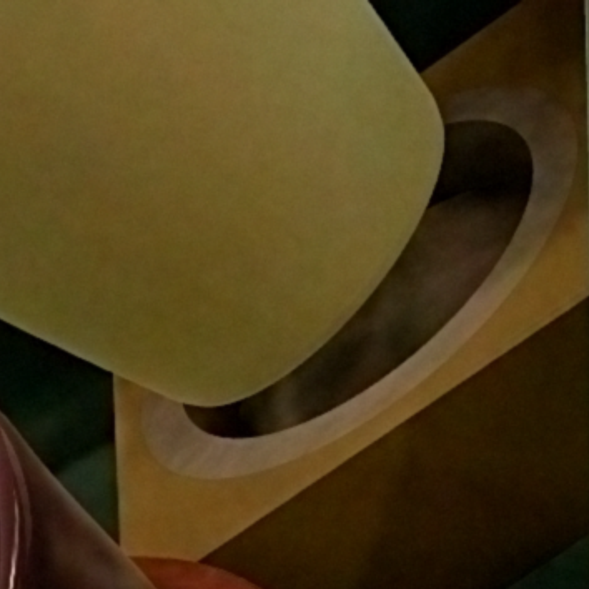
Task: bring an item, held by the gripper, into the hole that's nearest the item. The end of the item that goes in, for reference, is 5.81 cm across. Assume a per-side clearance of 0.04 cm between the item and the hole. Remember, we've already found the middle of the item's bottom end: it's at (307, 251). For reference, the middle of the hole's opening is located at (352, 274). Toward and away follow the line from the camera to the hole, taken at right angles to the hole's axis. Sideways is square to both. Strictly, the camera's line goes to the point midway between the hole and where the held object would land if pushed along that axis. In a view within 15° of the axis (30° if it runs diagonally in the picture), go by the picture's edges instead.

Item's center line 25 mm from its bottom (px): (173, 139)
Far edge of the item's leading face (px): (260, 195)
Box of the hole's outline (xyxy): [180, 120, 531, 438]
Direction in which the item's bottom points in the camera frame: [0.69, 0.57, 0.45]
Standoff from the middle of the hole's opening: 5 mm
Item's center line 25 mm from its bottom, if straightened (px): (193, 120)
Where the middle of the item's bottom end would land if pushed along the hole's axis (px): (331, 279)
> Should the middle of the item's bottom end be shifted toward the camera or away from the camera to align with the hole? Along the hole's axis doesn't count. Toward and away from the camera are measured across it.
Toward
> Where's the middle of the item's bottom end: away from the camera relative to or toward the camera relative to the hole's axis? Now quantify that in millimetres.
3 mm away
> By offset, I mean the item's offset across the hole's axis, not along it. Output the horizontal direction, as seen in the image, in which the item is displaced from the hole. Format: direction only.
left
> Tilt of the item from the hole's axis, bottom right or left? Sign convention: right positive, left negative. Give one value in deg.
8
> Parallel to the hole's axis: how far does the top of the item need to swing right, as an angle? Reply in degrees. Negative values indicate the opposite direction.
8
